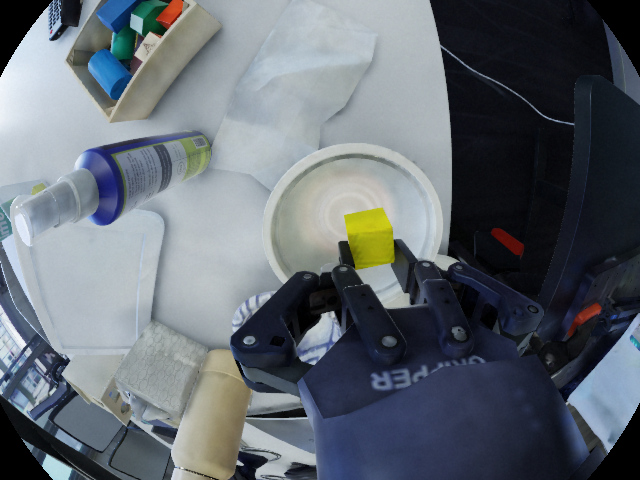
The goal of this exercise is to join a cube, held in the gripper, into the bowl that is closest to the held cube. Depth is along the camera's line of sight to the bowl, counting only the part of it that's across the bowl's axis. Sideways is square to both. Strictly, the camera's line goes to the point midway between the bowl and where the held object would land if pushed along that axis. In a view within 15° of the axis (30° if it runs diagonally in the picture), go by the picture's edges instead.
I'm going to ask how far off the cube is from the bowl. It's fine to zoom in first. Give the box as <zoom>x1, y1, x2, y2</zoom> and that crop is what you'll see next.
<zoom>160, 70, 460, 370</zoom>
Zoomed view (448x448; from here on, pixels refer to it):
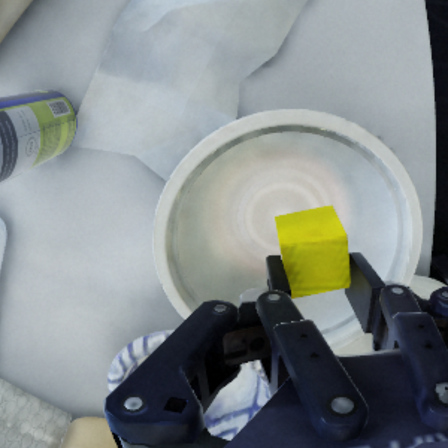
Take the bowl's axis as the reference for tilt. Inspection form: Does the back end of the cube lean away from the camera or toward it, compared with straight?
The back end leans 7° away from the camera.
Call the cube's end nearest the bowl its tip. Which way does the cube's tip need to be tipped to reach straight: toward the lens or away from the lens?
Away from the lens, by 7°.
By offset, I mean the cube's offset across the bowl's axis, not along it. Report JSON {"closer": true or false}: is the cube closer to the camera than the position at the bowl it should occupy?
{"closer": true}
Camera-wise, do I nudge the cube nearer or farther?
farther
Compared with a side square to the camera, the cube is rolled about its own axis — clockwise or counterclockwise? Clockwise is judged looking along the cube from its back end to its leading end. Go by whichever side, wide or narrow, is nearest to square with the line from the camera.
clockwise
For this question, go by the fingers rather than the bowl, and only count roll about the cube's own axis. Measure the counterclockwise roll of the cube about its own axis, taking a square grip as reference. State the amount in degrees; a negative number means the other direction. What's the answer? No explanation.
+11
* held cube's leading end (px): (307, 235)
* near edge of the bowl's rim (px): (250, 132)
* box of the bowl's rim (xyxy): [167, 125, 409, 348]
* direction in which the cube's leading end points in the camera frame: [0.00, -0.55, 0.84]
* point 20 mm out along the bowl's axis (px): (297, 270)
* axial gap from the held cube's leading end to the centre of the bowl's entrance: 13 mm
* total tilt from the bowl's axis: 7°
